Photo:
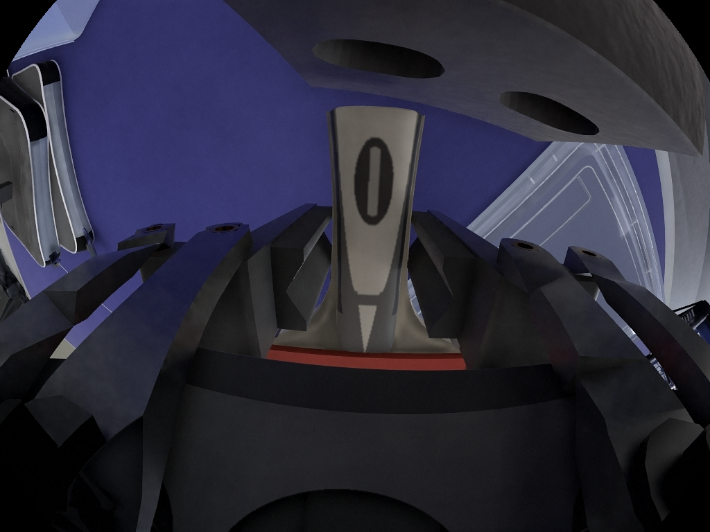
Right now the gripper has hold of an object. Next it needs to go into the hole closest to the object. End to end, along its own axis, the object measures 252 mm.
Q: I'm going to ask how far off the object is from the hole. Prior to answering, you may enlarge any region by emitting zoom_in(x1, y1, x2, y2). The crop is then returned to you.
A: zoom_in(230, 0, 670, 440)
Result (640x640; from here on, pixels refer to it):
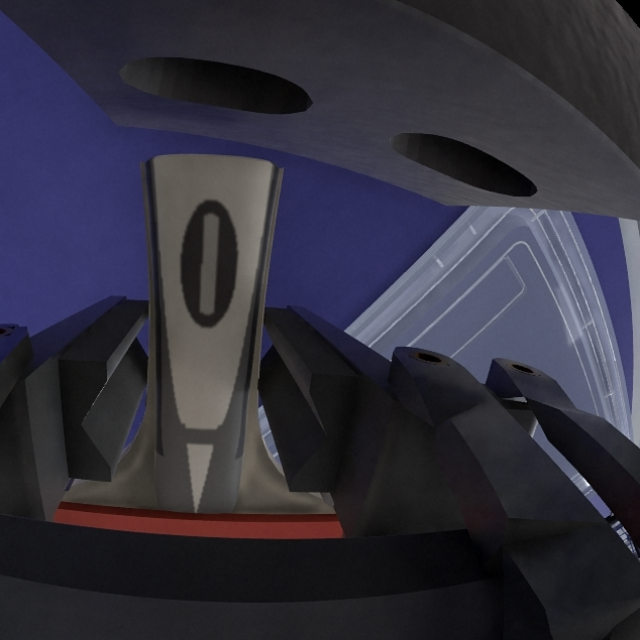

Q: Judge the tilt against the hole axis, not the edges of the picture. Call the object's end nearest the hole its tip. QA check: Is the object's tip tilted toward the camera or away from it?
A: The tip is tilted 2° away from the camera.

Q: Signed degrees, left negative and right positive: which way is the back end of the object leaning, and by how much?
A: +8°

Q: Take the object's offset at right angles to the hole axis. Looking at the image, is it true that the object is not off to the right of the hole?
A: No

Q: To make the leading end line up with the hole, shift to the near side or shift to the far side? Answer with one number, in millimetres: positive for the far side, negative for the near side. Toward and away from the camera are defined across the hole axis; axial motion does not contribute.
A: -19.7

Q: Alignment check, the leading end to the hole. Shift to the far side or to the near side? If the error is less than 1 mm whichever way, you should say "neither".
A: near side

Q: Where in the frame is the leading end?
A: (212, 163)

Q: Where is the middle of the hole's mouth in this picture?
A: (215, 87)

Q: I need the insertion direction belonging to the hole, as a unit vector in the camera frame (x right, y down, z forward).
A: [0.16, -0.91, -0.39]

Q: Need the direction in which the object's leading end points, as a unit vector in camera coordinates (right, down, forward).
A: [0.03, -0.93, -0.36]

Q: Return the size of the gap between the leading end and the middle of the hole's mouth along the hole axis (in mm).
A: 13.8 mm

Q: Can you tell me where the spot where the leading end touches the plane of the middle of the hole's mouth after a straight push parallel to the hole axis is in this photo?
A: (220, 113)

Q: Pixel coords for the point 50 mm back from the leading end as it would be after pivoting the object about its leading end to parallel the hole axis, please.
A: (179, 349)

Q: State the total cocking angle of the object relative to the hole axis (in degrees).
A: 8 degrees
